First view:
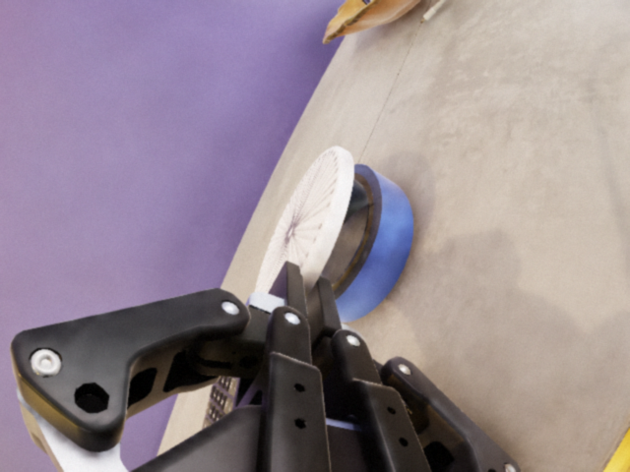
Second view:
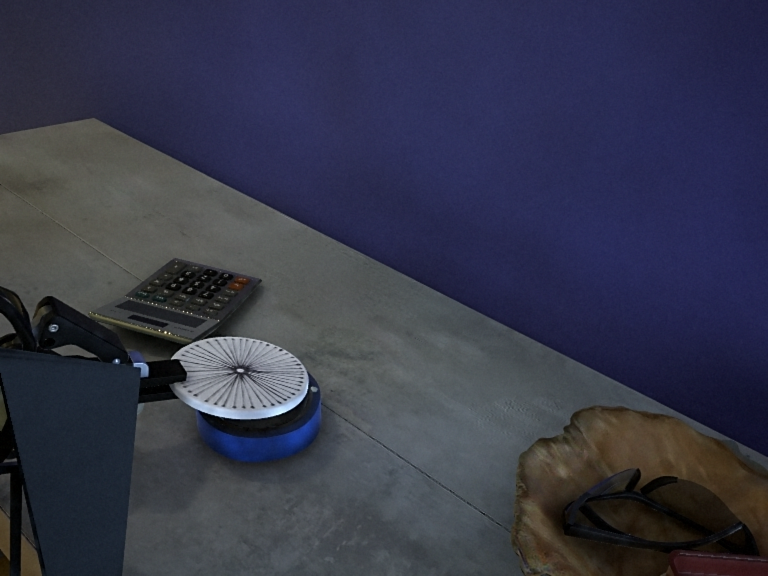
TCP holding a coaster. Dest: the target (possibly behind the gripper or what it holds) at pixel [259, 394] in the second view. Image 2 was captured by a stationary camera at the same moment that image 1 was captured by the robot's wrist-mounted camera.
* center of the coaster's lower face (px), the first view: (303,238)
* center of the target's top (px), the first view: (326,234)
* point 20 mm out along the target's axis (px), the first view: (298,220)
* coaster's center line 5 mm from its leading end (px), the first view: (295,234)
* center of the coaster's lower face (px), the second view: (239,379)
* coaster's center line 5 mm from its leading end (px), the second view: (240,373)
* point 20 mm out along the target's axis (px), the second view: (259,374)
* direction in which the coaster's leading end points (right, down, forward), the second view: [-0.21, 0.90, 0.39]
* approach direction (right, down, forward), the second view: [-0.11, 0.84, 0.53]
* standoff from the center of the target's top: 19 mm
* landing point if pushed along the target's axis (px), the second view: (239,397)
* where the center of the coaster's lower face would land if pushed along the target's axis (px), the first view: (330,251)
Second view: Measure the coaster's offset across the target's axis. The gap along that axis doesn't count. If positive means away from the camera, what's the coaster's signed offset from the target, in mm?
-3 mm
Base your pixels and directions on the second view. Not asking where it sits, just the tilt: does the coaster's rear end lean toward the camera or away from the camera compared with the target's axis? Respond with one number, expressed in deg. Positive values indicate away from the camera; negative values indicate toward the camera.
7
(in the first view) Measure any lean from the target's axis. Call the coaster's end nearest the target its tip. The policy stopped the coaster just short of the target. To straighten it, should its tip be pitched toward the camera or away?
Its tip should be pitched away from the camera.
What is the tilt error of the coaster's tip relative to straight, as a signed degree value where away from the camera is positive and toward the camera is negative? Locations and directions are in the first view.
-10°
